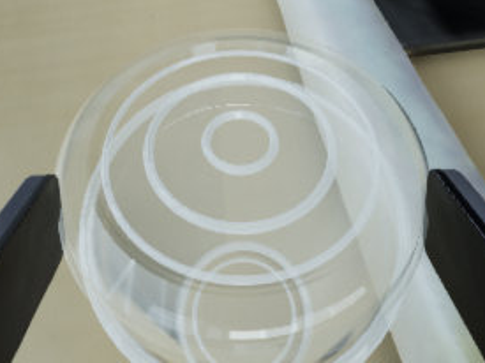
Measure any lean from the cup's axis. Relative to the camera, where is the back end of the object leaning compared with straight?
Away from the camera

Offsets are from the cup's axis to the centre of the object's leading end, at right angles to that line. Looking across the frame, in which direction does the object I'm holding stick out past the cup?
To the left.

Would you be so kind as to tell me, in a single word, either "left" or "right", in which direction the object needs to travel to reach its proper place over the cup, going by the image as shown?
right

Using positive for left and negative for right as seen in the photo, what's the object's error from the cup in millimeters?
+0.8 mm

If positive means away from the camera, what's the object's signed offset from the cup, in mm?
+4.4 mm

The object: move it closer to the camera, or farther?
Closer
